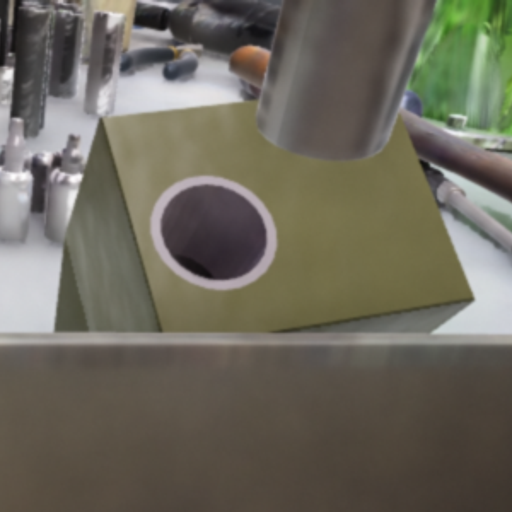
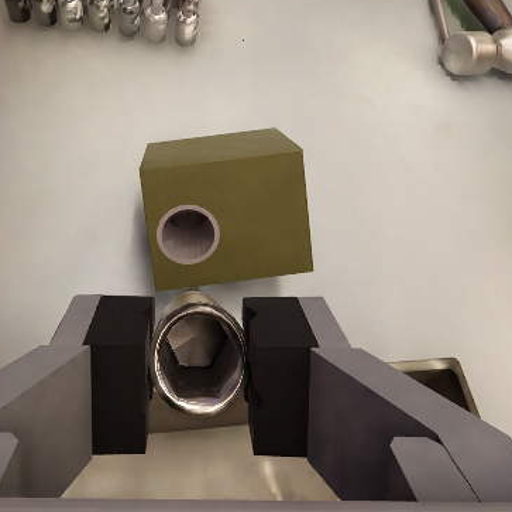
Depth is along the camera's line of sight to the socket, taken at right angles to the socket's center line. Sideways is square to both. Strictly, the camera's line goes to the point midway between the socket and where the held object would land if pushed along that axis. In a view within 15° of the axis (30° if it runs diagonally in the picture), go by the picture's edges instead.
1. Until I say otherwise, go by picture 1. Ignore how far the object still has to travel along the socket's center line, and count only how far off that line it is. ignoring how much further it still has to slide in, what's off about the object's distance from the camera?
it's too close

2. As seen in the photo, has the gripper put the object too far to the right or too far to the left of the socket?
It has put it too far to the right.

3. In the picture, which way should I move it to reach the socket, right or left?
left

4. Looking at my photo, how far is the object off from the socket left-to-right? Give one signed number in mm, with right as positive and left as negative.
+5.2 mm

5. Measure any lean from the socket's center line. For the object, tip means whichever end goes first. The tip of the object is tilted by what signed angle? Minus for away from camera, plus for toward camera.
+22.2°

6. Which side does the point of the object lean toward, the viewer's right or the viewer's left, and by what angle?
The viewer's right, 17.0°
